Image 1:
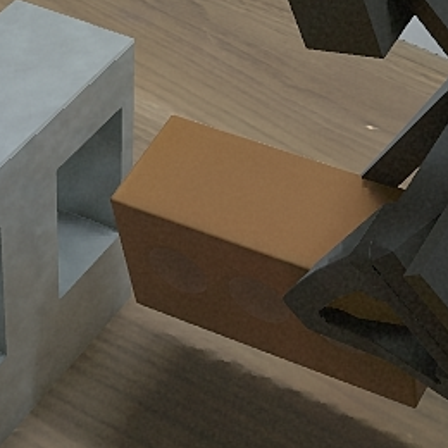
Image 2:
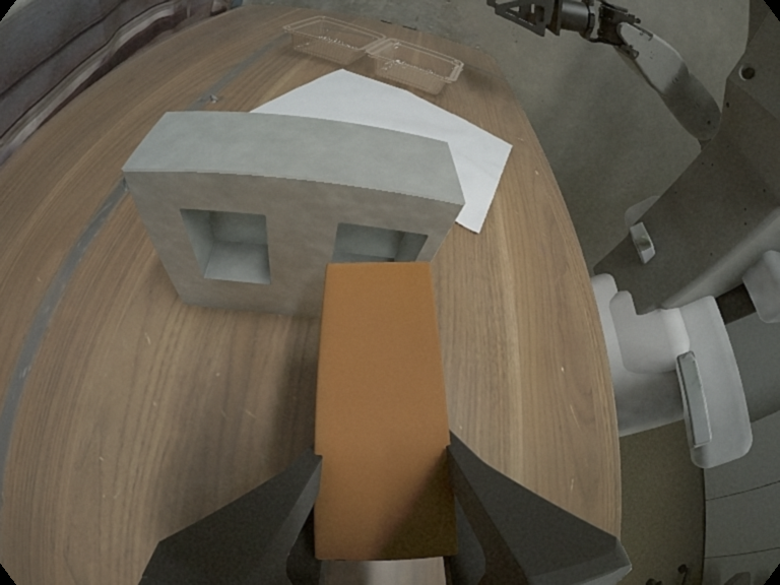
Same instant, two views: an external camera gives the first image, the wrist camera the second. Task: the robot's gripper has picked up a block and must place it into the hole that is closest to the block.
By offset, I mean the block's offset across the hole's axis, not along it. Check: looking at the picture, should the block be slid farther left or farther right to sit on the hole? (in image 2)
Farther left
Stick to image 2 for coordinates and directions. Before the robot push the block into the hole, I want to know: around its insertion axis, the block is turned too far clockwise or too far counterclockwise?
Too far counterclockwise
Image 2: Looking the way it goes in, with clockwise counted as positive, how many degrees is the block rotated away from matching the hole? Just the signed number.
-14
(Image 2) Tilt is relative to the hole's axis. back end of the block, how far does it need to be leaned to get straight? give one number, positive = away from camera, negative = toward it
+3°
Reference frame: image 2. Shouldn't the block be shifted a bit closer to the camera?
No
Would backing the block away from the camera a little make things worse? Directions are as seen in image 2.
No
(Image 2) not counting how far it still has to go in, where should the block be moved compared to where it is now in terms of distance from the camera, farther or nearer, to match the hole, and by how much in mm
farther, 5.2 mm
